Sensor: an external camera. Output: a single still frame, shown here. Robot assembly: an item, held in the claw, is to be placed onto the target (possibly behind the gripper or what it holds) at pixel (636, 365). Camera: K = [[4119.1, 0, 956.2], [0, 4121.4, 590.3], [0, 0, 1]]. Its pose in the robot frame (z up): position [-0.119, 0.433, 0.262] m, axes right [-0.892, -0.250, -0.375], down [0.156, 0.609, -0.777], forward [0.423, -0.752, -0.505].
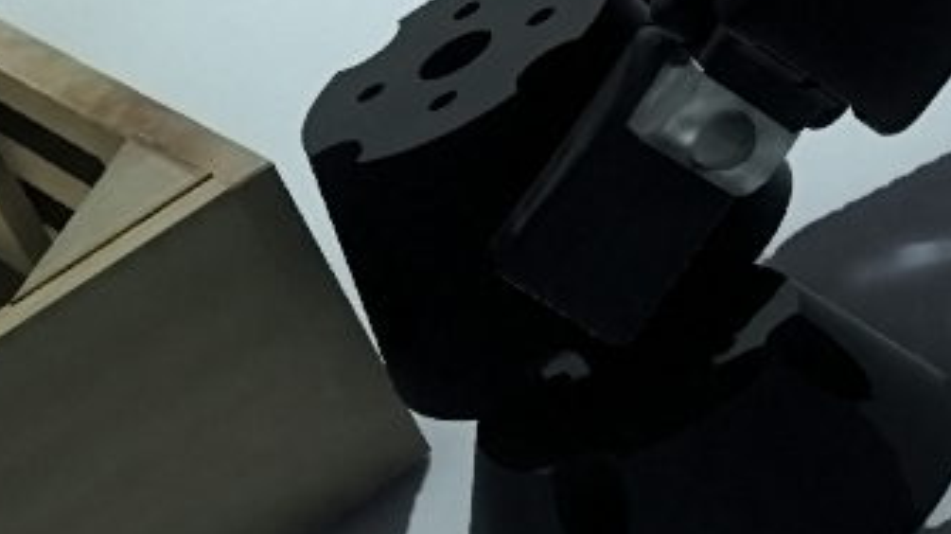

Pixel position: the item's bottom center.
(591, 274)
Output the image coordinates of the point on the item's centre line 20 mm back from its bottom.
(519, 158)
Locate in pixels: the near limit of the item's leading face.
(635, 360)
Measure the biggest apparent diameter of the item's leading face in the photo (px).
453
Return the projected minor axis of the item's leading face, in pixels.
183
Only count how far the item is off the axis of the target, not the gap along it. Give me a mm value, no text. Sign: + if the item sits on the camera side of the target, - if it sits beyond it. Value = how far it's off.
-26
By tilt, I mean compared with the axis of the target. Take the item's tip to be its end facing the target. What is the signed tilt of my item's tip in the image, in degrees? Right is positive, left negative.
4°
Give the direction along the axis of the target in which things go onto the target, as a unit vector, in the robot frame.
[0.00, 0.00, -1.00]
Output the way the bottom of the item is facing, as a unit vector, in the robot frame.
[-0.06, -0.03, -1.00]
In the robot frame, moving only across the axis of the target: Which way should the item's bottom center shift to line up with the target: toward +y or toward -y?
+y
